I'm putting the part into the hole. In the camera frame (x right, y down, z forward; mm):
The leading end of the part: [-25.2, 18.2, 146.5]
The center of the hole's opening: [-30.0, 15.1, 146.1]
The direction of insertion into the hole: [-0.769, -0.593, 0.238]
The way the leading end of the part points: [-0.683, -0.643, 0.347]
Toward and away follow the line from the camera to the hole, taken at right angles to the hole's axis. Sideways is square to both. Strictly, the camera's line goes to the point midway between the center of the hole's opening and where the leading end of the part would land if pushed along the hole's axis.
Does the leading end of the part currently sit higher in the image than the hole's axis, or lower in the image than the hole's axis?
higher

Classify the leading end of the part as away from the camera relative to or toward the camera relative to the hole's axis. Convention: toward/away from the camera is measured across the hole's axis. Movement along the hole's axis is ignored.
away

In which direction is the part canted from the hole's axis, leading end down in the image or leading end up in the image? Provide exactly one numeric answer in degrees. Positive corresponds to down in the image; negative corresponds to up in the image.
-7

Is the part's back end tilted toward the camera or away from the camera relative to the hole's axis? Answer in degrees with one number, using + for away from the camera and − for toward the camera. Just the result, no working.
-5
